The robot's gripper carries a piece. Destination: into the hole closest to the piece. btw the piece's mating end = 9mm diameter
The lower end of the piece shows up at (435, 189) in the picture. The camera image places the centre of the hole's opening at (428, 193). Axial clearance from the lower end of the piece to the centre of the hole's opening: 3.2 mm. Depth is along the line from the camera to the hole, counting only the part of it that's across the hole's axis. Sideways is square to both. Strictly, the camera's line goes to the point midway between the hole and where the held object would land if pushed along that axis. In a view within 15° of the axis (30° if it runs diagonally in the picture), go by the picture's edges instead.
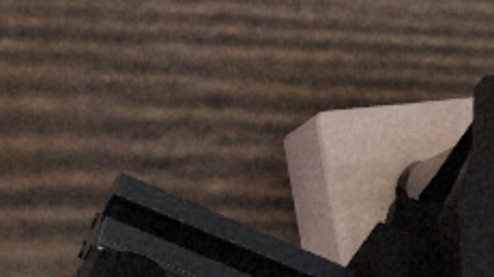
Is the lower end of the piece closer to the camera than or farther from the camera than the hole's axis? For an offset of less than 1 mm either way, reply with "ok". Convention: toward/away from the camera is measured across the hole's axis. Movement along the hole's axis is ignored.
ok
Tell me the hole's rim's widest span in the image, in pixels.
68
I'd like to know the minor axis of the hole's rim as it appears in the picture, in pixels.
60
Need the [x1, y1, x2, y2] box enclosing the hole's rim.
[397, 160, 459, 227]
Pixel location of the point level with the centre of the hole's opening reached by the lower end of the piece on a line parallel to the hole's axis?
(426, 194)
